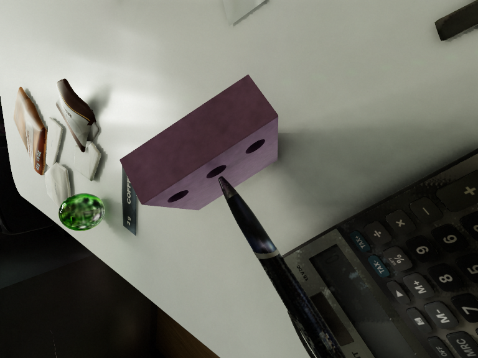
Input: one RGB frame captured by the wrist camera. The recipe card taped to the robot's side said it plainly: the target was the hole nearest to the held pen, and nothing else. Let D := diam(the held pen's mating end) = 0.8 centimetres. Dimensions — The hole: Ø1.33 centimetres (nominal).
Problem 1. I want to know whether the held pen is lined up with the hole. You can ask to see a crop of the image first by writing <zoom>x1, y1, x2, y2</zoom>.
<zoom>160, 150, 260, 250</zoom>
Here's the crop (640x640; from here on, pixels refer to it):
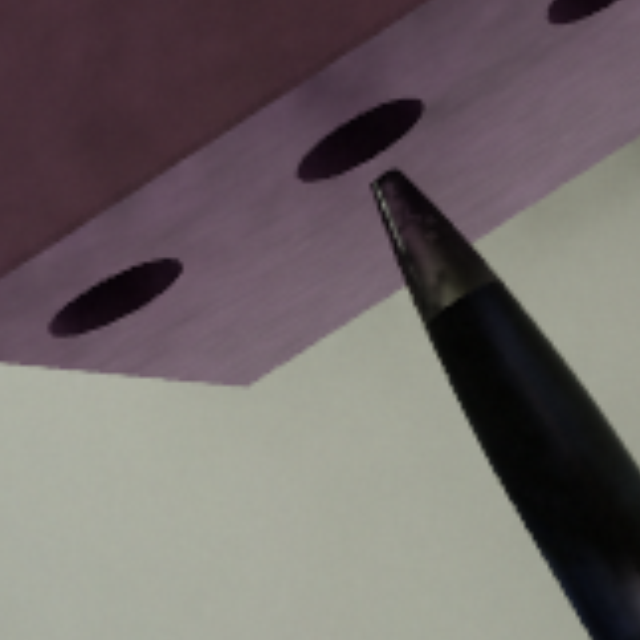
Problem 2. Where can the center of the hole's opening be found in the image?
(360, 140)
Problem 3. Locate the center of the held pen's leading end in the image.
(385, 178)
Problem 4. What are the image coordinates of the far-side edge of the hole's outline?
(371, 158)
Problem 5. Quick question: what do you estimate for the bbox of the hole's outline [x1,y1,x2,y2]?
[296, 97, 423, 181]
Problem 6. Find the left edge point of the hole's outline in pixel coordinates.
(297, 178)
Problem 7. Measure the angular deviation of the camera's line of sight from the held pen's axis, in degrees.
73°
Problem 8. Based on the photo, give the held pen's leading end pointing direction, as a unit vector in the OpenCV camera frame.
[-0.52, -0.82, 0.25]
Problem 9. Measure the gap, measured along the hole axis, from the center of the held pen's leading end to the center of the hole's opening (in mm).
2.9 mm
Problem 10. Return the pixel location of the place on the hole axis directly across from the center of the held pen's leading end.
(376, 166)
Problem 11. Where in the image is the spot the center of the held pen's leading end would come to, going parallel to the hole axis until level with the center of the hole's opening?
(370, 152)
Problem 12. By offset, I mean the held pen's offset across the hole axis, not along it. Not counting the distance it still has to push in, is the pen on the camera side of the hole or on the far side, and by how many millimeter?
On the far side, 4.7 mm.
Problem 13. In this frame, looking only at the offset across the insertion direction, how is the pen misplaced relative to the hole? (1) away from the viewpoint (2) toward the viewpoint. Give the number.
1
